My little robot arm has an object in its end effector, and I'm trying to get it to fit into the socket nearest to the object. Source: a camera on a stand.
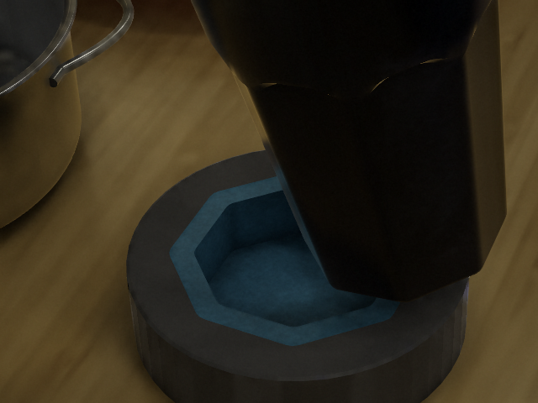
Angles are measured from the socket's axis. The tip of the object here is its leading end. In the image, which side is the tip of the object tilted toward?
Right
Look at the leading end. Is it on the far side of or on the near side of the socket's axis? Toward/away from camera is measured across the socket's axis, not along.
Near side
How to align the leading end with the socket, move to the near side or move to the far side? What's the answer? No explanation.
Far side
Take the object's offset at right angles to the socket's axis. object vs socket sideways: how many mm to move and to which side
29 mm, left
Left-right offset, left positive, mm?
-29 mm
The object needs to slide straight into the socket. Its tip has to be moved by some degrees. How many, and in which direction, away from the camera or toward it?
4 degrees, toward the camera.
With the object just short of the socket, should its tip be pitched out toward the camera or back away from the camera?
Out toward the camera
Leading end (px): (405, 228)
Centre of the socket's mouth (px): (297, 252)
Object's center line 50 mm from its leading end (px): (372, 86)
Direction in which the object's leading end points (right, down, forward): [0.21, 0.70, 0.68]
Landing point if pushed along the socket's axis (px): (403, 283)
